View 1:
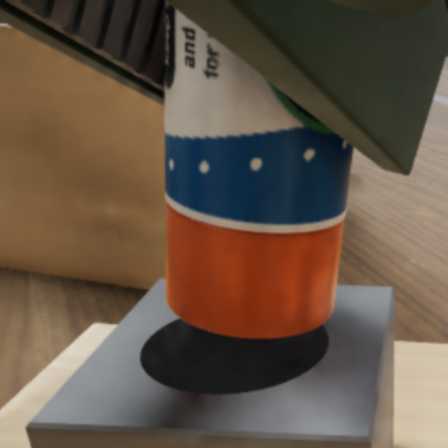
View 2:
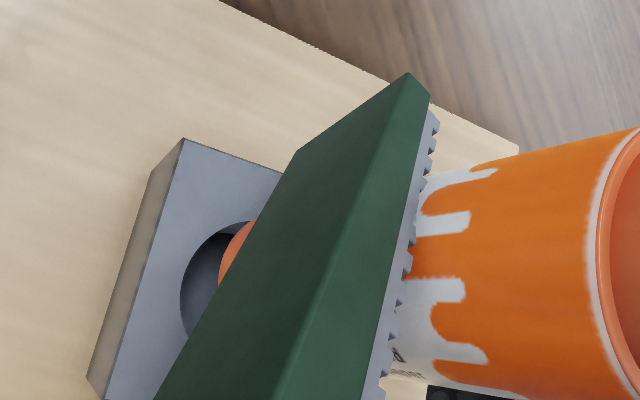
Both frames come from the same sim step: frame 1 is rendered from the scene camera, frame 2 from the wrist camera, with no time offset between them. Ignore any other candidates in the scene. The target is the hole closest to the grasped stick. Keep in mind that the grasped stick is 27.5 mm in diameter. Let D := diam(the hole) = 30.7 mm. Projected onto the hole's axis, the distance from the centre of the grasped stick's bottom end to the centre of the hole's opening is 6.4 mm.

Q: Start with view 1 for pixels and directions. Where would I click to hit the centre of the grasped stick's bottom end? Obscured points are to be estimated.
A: [252, 300]
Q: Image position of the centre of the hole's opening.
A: [237, 344]
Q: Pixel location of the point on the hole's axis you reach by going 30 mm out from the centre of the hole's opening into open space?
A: [216, 164]
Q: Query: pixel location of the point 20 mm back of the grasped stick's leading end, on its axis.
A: [259, 183]
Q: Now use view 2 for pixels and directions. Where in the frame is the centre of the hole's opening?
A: [258, 298]
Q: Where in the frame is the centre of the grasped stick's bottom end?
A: [284, 283]
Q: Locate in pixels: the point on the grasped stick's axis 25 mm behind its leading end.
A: [359, 281]
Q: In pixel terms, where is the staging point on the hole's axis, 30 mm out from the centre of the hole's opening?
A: [318, 298]
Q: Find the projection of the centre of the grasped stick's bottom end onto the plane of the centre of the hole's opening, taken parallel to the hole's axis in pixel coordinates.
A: [273, 284]
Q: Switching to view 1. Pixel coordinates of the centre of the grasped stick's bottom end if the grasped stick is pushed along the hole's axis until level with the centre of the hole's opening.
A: [255, 334]
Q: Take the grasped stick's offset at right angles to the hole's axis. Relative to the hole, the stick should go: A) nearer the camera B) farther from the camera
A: A
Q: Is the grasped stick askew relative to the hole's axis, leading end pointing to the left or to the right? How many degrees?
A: 8.0 degrees left
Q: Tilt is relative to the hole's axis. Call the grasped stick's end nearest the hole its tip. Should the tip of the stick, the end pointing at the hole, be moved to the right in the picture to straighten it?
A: Yes
